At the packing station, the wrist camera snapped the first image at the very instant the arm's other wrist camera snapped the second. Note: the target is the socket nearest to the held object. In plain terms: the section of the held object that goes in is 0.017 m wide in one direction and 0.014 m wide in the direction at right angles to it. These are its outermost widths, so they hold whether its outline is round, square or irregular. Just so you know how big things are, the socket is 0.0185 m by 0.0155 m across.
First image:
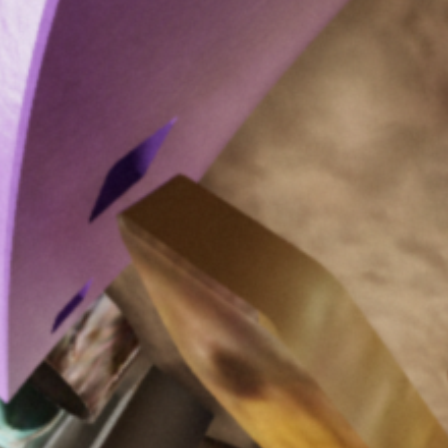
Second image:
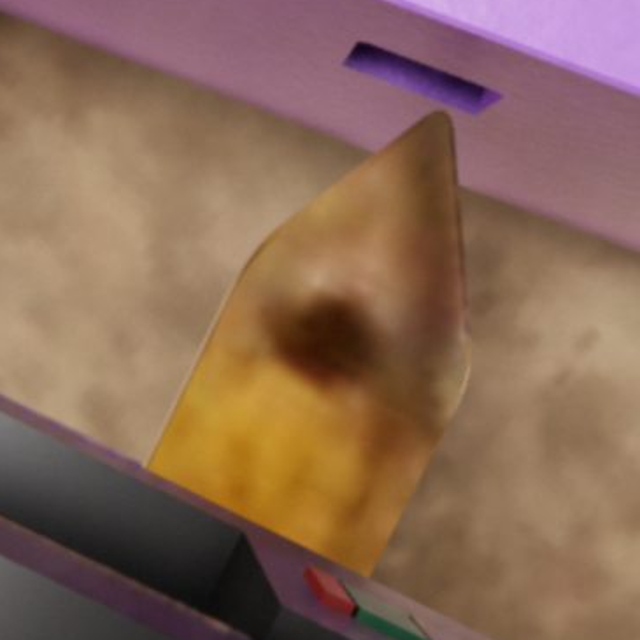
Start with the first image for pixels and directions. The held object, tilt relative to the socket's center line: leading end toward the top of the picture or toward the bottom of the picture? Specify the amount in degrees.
Up, 8.5 degrees

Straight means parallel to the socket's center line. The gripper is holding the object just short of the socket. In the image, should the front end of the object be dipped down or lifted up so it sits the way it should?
down

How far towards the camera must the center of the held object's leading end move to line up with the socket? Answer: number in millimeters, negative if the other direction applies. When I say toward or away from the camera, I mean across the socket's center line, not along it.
-4.0

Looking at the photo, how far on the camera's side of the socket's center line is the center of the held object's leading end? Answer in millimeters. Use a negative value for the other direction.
+4.0

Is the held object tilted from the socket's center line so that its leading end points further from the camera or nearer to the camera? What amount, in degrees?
Nearer, 0.5 degrees
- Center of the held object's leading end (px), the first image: [146, 194]
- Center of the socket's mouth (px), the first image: [129, 172]
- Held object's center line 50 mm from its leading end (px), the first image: [339, 428]
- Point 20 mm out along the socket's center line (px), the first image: [216, 254]
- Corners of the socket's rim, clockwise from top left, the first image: [110, 167], [178, 115], [143, 176], [86, 227]
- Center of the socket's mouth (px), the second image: [420, 79]
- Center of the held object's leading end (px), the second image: [431, 124]
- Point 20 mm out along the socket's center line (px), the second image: [362, 229]
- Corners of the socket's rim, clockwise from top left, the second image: [359, 39], [506, 95], [475, 115], [341, 64]
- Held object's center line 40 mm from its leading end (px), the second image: [293, 421]
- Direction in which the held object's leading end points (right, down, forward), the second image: [0.44, -0.89, 0.14]
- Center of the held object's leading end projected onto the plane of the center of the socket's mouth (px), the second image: [447, 83]
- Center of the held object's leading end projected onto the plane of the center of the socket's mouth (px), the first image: [122, 171]
